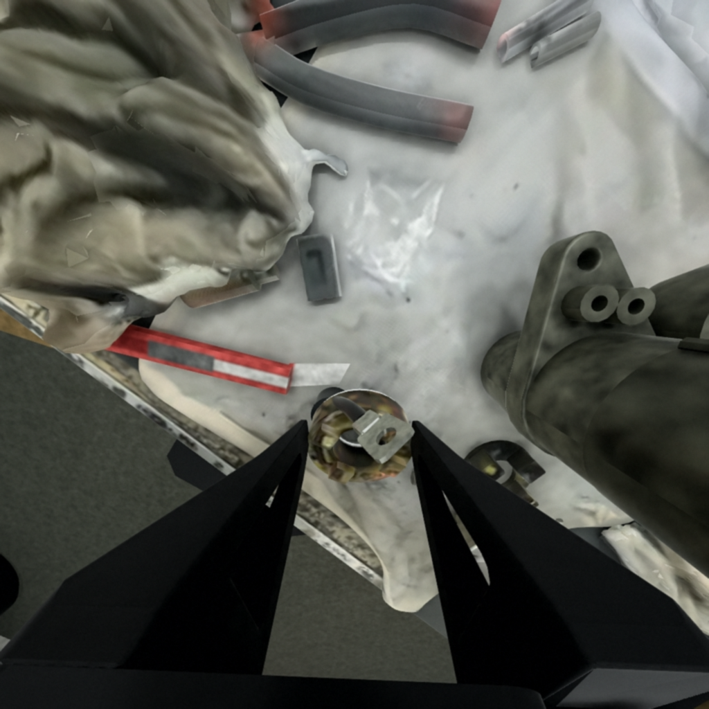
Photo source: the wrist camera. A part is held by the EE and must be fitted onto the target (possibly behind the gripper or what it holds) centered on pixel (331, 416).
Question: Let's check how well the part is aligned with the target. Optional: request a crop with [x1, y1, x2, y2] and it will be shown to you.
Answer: [250, 370, 500, 620]
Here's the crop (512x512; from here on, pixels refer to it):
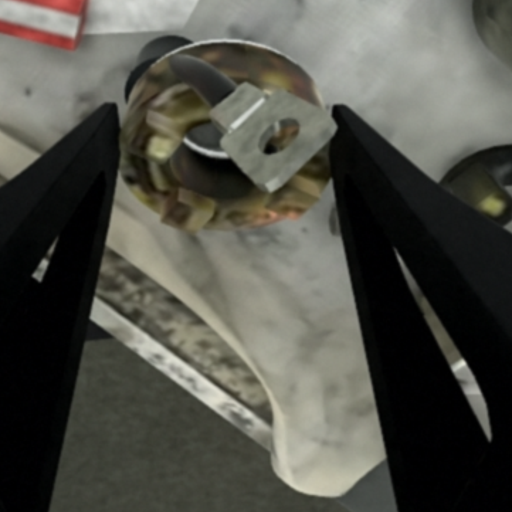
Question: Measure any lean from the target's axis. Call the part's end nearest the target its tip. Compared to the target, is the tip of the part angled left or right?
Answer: Left.
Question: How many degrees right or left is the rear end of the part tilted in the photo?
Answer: 2° right.
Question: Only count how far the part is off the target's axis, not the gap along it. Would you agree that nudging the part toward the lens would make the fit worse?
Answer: Yes
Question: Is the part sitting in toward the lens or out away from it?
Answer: in
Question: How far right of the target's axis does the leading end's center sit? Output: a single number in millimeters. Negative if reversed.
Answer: 17.9
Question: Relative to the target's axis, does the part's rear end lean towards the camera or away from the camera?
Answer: away
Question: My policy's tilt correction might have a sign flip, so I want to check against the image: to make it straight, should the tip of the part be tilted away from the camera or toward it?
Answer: The tip should be tilted away from the camera.
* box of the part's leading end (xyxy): [131, 39, 320, 180]
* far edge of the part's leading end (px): (214, 179)
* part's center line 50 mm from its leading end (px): (227, 328)
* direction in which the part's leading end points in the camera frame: [0.01, -0.45, 0.89]
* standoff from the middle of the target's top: 15.2 mm
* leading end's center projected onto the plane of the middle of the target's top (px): (225, 88)
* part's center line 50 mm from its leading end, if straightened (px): (227, 284)
